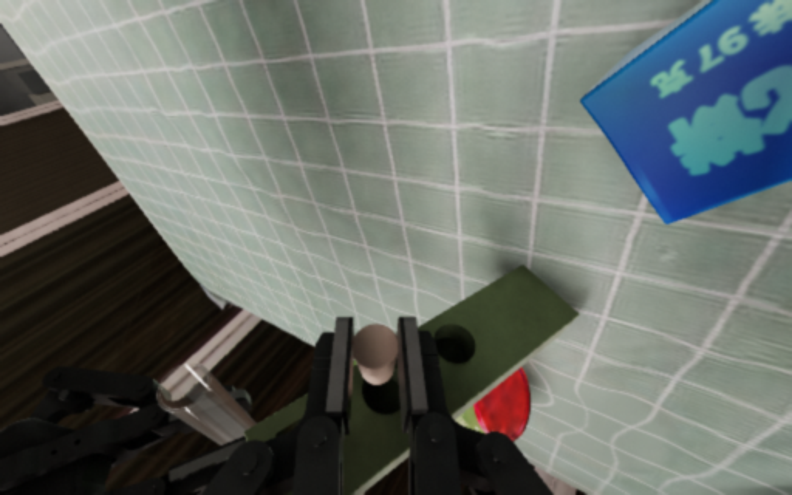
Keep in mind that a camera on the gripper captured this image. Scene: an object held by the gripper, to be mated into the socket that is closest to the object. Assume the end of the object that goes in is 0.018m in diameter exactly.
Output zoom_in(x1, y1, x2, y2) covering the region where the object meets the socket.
zoom_in(320, 310, 480, 470)
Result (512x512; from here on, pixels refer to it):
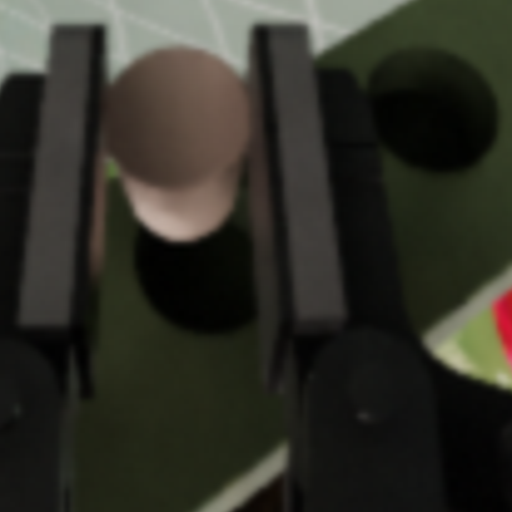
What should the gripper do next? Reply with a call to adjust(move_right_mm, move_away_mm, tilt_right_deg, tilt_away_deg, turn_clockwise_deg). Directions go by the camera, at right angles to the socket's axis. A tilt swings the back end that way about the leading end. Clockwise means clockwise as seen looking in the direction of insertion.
adjust(5.1, -7.1, 4, 3, 0)
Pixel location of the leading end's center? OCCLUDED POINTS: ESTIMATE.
[183, 186]
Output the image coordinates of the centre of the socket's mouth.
[210, 252]
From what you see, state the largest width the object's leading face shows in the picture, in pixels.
110 px
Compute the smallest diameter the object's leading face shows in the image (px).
106 px
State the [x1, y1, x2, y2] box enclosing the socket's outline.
[133, 178, 286, 334]
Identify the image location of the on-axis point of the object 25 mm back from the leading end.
[177, 118]
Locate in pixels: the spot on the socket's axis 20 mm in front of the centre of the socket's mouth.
[219, 200]
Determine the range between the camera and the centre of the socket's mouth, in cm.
16.9 cm
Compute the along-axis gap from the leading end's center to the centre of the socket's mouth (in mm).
5.7 mm
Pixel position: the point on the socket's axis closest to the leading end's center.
[212, 238]
